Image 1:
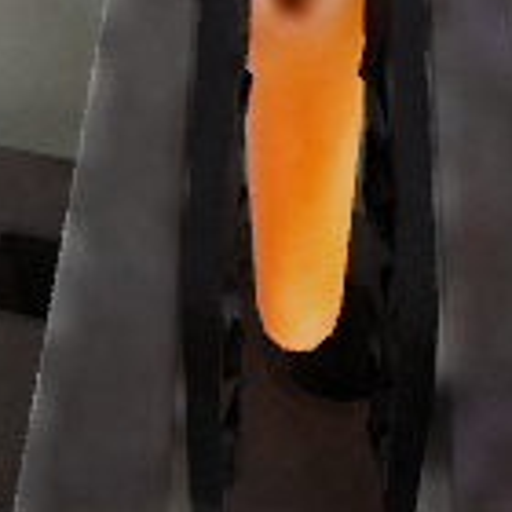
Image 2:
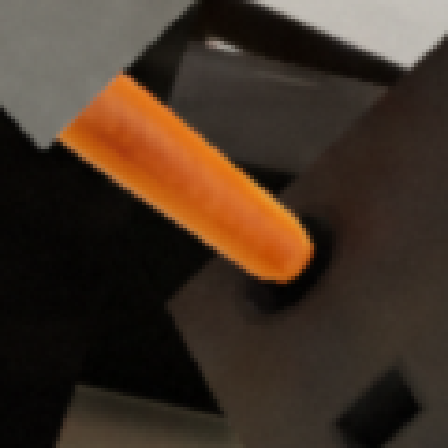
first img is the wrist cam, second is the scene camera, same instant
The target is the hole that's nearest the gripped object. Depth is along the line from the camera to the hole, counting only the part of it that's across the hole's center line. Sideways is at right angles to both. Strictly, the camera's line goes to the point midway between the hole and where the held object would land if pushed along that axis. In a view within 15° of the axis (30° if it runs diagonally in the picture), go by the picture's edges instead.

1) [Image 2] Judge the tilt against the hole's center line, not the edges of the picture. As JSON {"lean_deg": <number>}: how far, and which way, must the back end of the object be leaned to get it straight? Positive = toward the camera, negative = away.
{"lean_deg": 4}

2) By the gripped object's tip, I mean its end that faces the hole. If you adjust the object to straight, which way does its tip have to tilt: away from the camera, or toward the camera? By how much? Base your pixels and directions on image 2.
Away from the camera, 4 degrees
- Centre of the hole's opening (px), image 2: [289, 264]
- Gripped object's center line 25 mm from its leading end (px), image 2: [118, 126]
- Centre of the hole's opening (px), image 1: [346, 341]
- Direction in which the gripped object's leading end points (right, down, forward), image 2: [0.69, 0.55, 0.47]
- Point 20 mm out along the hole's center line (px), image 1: [335, 187]
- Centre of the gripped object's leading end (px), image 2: [293, 260]
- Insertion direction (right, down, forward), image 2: [0.63, 0.56, 0.53]

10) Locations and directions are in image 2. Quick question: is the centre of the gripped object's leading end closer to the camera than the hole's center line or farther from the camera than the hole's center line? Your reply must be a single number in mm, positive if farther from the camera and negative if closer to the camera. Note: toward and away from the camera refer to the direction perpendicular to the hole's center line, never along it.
-4
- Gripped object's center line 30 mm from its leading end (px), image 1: [304, 73]
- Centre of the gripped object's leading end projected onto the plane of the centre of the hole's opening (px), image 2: [309, 274]
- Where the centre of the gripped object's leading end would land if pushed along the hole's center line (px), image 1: [299, 344]
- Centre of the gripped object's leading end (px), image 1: [298, 326]

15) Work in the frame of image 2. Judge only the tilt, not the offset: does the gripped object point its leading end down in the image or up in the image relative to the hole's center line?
Up

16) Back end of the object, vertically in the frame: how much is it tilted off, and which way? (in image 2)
2°, down
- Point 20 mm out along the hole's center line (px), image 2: [161, 156]
